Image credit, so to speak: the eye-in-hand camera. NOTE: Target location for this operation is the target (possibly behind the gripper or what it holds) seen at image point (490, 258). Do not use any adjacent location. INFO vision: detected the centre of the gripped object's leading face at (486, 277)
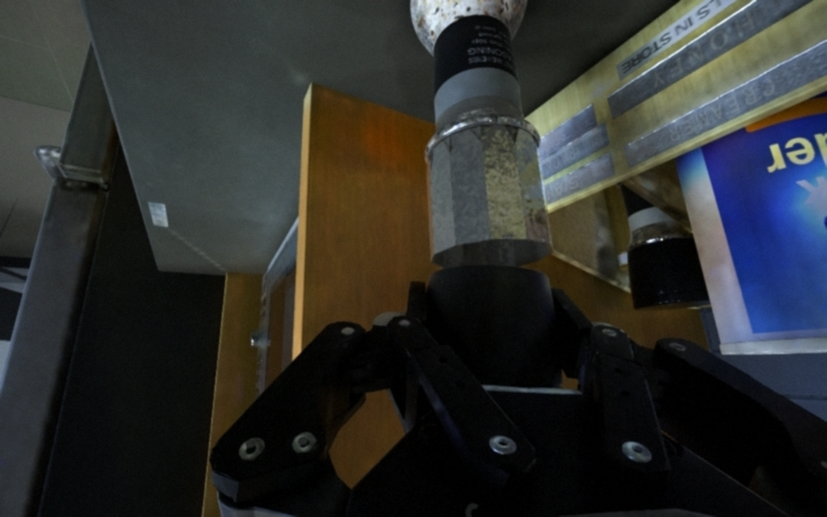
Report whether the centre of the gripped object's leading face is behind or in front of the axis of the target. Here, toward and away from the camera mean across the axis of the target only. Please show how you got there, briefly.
Leading end at (486, 277), target at (490, 258)
Gap along the axis ≈ 6.2 mm
Pushed straight on, it lands at (485, 264)
Its miss has a component of 5.7 px away from the viewer
Scale that way ≈ 0.58 px/mm
Offset = 5.7 / 0.58 = 9.8 mm
Answer: Behind
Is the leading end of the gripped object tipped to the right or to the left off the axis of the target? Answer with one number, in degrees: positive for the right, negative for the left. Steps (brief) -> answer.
Leading end at (486, 277)
30 mm back along its center line: (487, 348)
If it were straight, that would be at (493, 348)
The difference has a component of 6.8 px to the left
At about 2.43 px/mm, that's 6.8 / 2.43 = 2.8 mm
Its tail end leans asin(2.8 / 30) = 5° that way, so its leading end points to the right
Answer: 5
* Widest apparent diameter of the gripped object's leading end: 119 px
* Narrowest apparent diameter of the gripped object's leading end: 24 px
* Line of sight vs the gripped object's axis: 78°
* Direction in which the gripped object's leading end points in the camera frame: [0.05, -0.97, 0.25]
